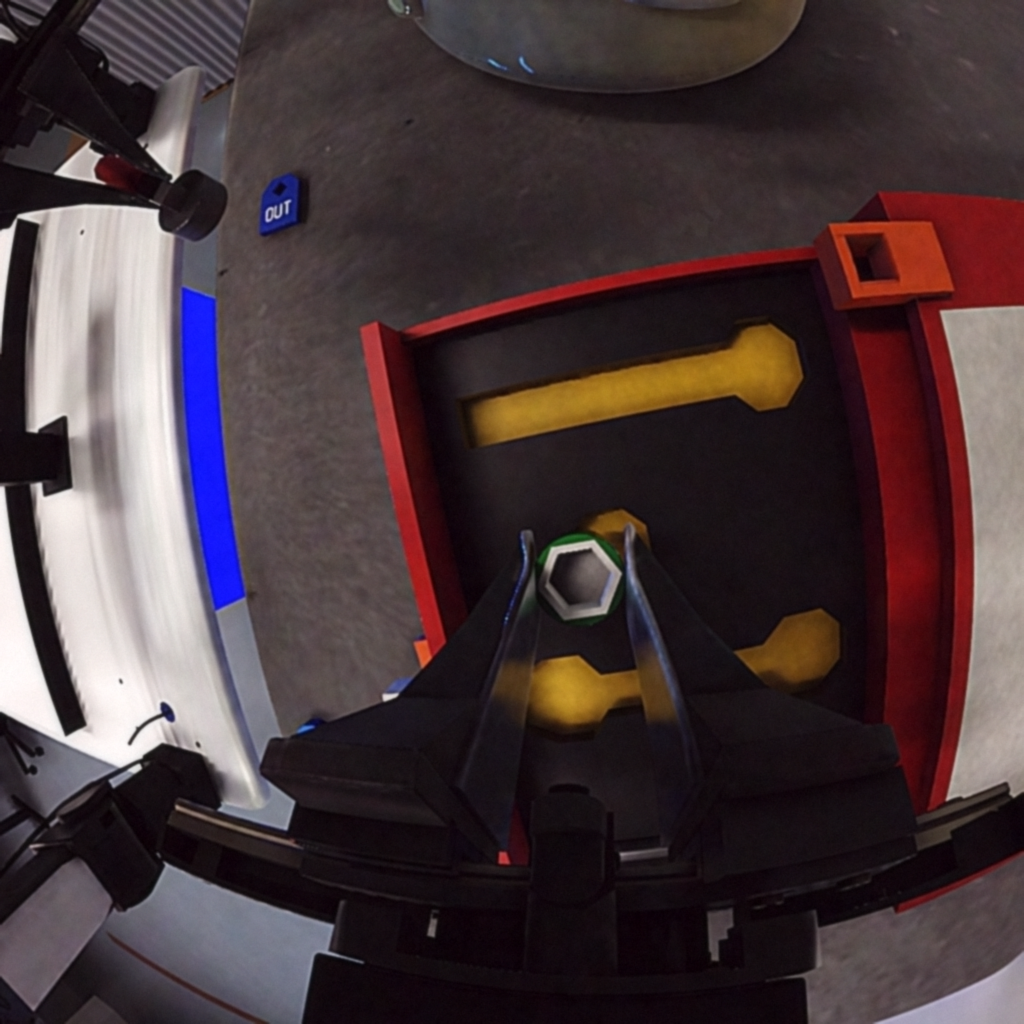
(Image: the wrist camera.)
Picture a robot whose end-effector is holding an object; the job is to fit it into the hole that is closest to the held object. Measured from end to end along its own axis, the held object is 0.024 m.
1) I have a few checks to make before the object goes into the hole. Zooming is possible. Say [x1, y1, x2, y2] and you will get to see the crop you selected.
[490, 460, 730, 700]
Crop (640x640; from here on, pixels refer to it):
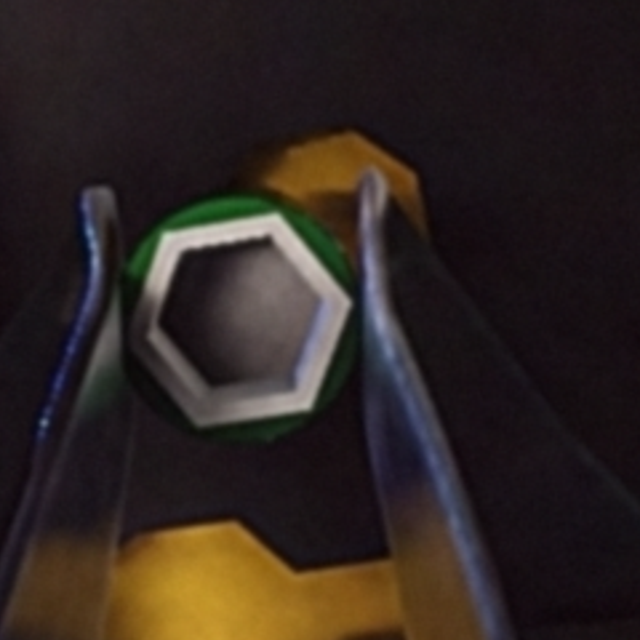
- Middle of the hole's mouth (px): [318, 238]
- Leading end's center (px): [244, 289]
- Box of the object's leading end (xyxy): [140, 184, 349, 392]
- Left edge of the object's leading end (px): [140, 286]
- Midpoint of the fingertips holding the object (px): [239, 237]
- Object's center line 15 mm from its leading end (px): [240, 308]
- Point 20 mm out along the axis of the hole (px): [318, 277]
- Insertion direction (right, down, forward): [0.19, -0.12, 0.97]
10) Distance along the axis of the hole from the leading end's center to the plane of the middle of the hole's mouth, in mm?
Unclear when looking along the axis: roughly 8 to 24 mm. A look from the side would settle it.
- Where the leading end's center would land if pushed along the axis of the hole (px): [250, 267]
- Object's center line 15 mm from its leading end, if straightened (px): [236, 325]
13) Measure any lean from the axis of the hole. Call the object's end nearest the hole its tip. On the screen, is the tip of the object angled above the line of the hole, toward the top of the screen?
No
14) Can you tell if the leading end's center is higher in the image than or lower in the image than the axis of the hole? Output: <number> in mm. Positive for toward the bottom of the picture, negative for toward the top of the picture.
3
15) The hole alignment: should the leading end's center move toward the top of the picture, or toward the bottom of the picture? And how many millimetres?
3 mm up
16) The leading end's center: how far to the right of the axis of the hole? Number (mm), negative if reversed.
-8
